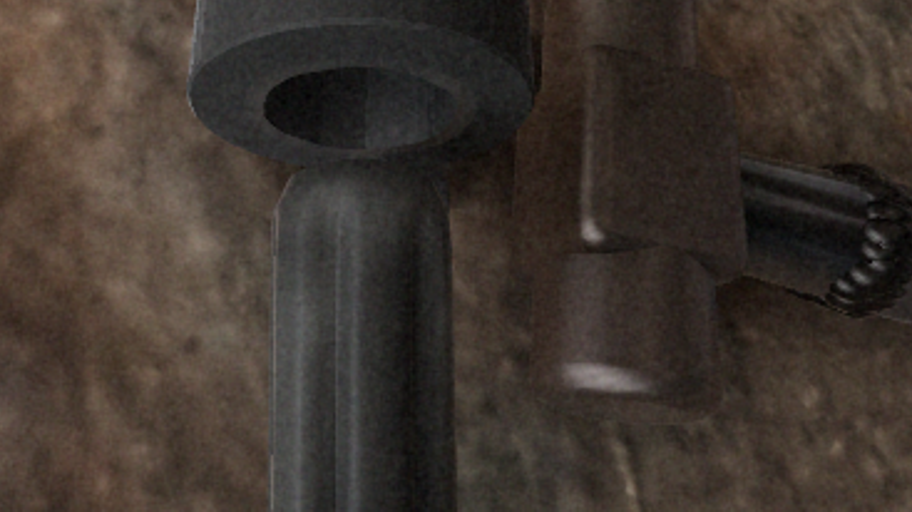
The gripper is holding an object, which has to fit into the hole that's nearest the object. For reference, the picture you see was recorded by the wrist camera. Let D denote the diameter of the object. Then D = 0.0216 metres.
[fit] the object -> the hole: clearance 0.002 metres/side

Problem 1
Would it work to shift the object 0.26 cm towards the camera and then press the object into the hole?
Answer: No. That move goes the wrong way. Shift the object 0.26 cm away from the camera. Then slide it straight in.
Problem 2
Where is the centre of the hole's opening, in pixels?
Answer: [359, 113]
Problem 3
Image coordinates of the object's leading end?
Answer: [360, 171]
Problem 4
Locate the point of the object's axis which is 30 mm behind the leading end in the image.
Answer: [361, 429]
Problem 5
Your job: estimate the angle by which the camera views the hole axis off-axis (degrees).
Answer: 65 degrees
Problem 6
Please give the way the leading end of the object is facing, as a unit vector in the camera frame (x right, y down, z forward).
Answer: [0.00, -0.92, 0.38]
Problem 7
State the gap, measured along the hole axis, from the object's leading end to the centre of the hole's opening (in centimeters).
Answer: 0.92 cm
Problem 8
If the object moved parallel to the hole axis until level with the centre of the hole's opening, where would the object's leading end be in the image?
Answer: [361, 104]
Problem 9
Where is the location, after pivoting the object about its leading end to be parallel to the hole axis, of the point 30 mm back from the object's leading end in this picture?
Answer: [354, 429]
